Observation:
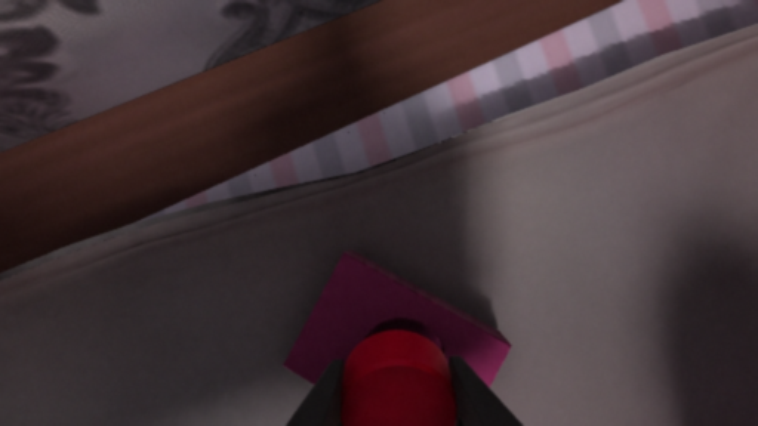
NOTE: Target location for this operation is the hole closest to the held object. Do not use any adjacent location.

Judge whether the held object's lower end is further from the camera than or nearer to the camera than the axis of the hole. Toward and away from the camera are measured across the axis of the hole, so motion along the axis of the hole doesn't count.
nearer
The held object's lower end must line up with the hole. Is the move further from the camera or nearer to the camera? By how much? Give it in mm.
6.1 mm further
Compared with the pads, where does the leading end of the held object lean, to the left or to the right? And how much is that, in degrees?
0°
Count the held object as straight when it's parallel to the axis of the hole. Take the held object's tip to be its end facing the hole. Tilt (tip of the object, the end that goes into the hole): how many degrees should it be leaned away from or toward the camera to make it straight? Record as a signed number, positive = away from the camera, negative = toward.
16°
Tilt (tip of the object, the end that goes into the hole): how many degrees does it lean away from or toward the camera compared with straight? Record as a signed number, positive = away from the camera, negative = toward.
-16°
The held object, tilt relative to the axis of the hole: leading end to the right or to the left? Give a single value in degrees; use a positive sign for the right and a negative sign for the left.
-7
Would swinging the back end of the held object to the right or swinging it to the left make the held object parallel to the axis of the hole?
left
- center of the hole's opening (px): (401, 362)
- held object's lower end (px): (396, 377)
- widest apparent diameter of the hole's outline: 91 px
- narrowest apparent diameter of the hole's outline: 87 px
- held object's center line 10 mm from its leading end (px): (398, 403)
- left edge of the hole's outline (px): (358, 355)
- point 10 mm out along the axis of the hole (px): (400, 372)
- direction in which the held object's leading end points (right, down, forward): [0.01, -0.24, 0.97]
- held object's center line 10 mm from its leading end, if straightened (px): (394, 392)
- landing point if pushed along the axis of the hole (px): (401, 345)
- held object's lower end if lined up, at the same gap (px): (397, 400)
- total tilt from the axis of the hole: 18°
